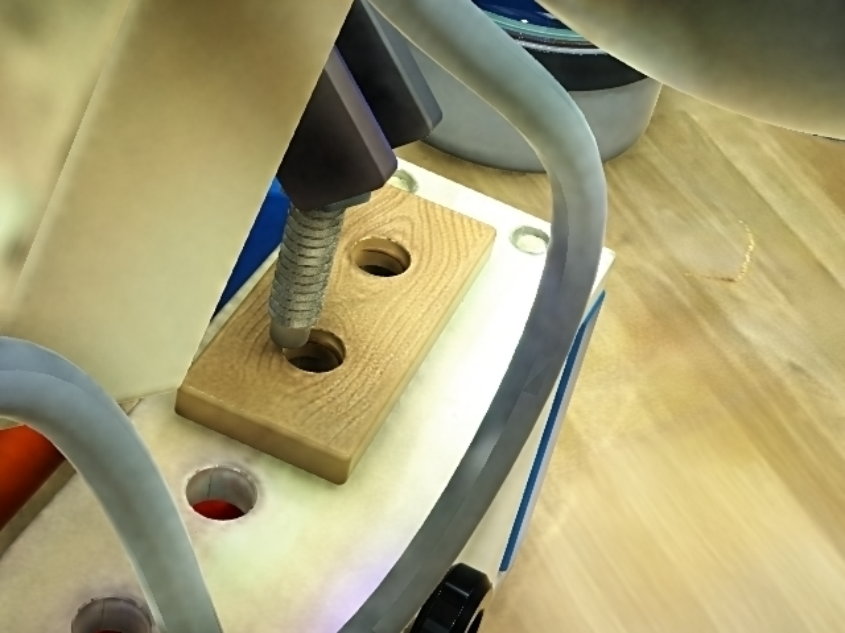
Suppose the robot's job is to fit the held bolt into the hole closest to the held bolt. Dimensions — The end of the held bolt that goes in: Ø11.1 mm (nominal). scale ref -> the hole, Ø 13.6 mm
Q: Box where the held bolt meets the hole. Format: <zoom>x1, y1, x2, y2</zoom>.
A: <zoom>170, 220, 390, 440</zoom>
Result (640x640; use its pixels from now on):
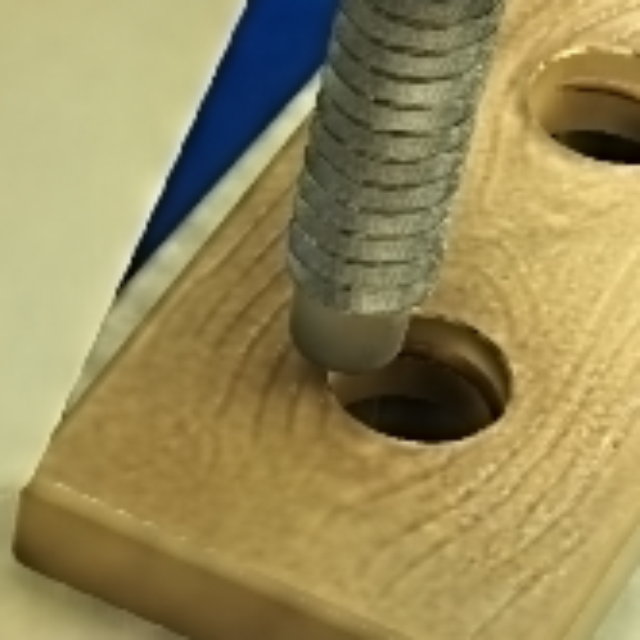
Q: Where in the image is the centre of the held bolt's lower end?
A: [343, 340]
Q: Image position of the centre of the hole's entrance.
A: [419, 375]
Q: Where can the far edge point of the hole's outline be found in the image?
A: [430, 313]
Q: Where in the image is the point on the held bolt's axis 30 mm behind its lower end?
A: [416, 23]
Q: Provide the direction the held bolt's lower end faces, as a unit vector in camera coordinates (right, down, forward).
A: [-0.22, 0.74, 0.63]
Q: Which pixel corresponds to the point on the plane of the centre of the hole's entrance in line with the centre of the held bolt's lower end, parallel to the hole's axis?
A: [338, 368]
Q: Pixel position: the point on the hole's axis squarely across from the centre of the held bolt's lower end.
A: [424, 346]
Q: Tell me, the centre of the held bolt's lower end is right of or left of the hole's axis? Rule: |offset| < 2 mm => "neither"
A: left
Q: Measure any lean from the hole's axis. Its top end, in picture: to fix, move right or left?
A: left
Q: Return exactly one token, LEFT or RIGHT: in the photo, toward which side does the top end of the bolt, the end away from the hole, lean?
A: RIGHT
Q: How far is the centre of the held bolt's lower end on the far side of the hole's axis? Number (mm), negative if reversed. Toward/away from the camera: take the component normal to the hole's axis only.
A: -0.8
